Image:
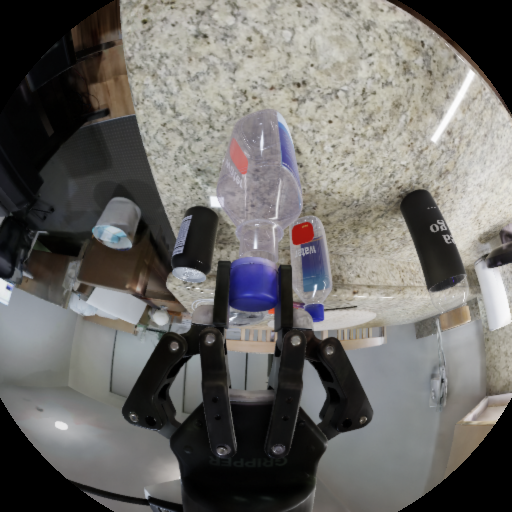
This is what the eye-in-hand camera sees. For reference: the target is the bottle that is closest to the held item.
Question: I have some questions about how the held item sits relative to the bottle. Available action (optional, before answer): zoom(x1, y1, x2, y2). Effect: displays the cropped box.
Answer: zoom(200, 220, 300, 320)
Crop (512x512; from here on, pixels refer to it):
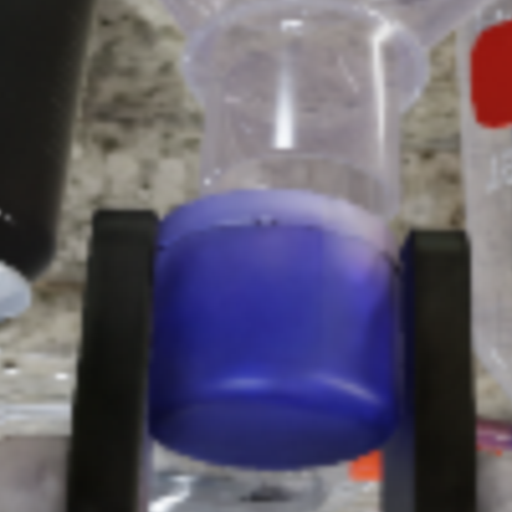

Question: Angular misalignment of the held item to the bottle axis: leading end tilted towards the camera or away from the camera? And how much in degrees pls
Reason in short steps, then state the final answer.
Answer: If it were straight, the held item would be seen about 65° from end-on
It's seen about 61° from end-on
Its rear end leans 65 - 61 = 4° towards the camera, so its leading end points away from the camera
Final answer: away, 4 deg

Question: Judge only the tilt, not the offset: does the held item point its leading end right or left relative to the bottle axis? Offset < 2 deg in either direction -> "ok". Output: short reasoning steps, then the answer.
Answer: Leading end at (272, 254)
20 mm back along its center line: (268, 410)
If it were straight, that would be at (264, 414)
The difference has a component of 3.9 px right
At about 8.87 px/mm, that's 3.9 / 8.87 = 0.4 mm
Its rear end leans asin(0.4 / 20) = 1° that way, so its leading end points left
Final answer: ok

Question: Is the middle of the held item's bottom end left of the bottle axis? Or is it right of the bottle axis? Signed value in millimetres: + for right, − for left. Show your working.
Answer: Leading end at (272, 254), bottle at (299, 200)
Gap along the axis ≈ 7.3 mm
Pushed straight on, it lands at (275, 201)
Its miss has a component of 23.7 px left
Scale that way ≈ 8.07 px/mm
Offset = 23.7 / 8.07 = 2.9 mm
Final answer: -2.9

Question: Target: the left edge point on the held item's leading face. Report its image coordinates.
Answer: (147, 251)

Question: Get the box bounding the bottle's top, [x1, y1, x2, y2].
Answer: [197, 147, 402, 244]

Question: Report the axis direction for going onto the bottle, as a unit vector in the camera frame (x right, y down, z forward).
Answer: [0.04, -0.88, 0.48]

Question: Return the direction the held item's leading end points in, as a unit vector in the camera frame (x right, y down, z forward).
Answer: [0.02, -0.84, 0.54]

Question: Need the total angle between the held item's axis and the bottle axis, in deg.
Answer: 4 deg
